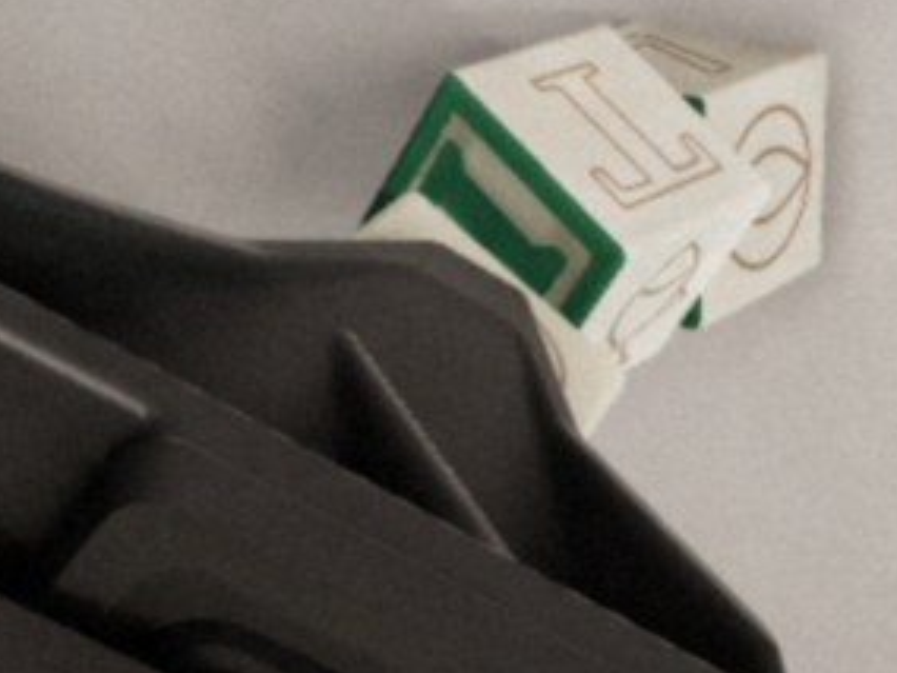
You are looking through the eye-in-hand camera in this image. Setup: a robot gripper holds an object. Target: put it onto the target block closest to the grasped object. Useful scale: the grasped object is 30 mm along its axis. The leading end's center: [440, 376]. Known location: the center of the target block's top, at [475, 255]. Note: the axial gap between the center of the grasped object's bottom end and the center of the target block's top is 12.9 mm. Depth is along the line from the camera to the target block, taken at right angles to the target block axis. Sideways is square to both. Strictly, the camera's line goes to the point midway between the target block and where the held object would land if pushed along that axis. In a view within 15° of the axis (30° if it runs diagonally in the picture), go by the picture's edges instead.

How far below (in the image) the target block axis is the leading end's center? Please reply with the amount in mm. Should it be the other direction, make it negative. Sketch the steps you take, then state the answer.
Leading end at [440, 376], target block at [475, 255]
Gap along the axis ≈ 12.9 mm
Pushed straight on, it lands at [515, 339]
Its miss has a component of 93.1 px toward the bottom of the picture
Scale that way ≈ 9.1 px/mm
Offset = 93.1 / 9.1 = 10.2 mm
Answer: 10.2

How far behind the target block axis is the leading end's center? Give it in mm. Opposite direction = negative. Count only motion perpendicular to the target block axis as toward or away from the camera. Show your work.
Leading end at [440, 376], target block at [475, 255]
Gap along the axis ≈ 12.9 mm
Pushed straight on, it lands at [515, 339]
Its miss has a component of 2.2 px toward the viewer
Scale that way ≈ 6.57 px/mm
Offset = 2.2 / 6.57 = 0.3 mm
Answer: -0.3

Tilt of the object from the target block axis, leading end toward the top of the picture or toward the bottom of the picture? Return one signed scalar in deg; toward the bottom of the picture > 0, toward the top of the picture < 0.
-9

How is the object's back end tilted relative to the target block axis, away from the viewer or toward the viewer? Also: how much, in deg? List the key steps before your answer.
Leading end at [440, 376]
10 mm back along its center line: [408, 410]
If it were straight, that would be at [376, 407]
The difference has a component of 22.6 px toward the viewer
At about 6.75 px/mm, that's 22.6 / 6.75 = 3.3 mm
Its back end leans asin(3.3 / 10) = 19° that way, so its leading end points away from the viewer
Answer: toward, 19°

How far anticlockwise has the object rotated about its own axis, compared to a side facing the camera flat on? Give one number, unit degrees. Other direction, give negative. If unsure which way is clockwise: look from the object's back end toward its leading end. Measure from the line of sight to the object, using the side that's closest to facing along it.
2

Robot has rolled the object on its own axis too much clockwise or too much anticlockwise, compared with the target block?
clockwise

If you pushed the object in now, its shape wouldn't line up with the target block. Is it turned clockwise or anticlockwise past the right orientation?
It's turned clockwise past it.
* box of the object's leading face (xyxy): [257, 182, 633, 563]
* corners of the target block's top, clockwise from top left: [445, 66], [629, 257], [505, 439], [338, 252]
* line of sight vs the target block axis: 44°
